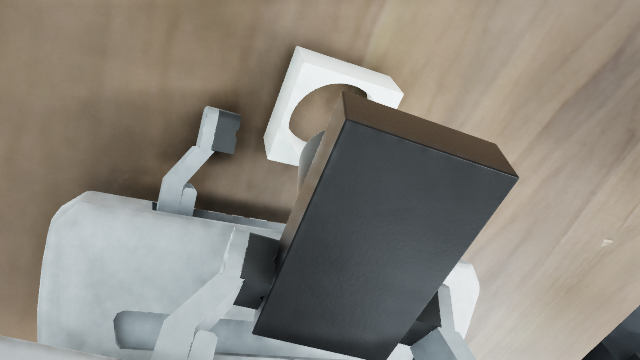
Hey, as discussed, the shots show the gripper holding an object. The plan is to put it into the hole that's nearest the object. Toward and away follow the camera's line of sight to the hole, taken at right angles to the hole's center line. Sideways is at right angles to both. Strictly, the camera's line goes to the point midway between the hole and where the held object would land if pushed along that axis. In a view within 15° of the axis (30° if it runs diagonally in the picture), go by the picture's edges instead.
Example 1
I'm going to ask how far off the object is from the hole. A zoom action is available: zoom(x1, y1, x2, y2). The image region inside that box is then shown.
zoom(150, 20, 490, 360)
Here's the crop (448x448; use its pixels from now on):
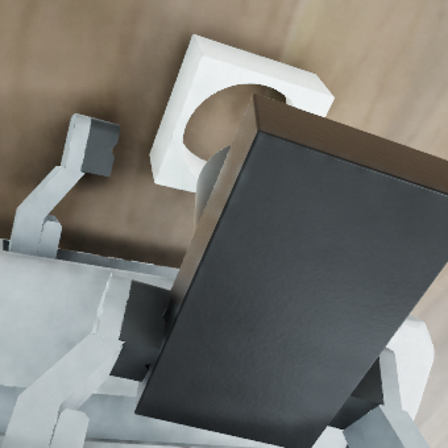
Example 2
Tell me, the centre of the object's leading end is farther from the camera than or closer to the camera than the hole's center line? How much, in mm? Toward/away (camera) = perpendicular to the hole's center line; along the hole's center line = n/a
5 mm farther
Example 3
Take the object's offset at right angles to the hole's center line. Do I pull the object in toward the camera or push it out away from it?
Pull it in toward the camera, 5 mm.
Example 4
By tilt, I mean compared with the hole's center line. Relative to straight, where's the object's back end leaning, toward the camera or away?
It's leaning toward the camera.
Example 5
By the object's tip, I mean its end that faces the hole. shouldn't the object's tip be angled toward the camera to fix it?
yes
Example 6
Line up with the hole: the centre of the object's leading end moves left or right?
Right
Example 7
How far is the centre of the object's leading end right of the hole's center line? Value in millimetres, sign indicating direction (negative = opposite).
-3
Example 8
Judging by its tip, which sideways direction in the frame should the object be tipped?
Left
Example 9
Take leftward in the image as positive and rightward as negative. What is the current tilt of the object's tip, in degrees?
-9°
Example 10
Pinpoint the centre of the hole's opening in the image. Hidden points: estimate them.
(243, 141)
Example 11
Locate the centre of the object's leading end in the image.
(254, 191)
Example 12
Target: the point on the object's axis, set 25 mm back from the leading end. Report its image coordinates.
(258, 238)
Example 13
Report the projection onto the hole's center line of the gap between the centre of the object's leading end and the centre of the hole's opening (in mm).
22
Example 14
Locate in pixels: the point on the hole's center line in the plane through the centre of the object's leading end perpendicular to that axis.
(258, 176)
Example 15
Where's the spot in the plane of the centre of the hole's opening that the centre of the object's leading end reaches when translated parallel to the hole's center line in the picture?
(239, 155)
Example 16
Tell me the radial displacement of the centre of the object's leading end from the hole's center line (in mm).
6
